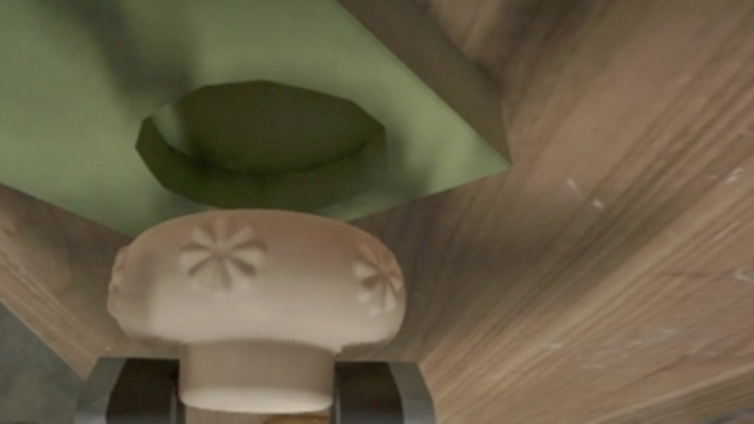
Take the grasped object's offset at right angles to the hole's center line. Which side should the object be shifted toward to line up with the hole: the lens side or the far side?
the far side
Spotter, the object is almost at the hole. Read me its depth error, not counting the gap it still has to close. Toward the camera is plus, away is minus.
+5.2 mm
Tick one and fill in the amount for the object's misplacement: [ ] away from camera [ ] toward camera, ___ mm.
Toward camera, 5.2 mm
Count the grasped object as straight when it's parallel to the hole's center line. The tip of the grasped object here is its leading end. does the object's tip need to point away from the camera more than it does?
yes
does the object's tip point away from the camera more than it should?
no
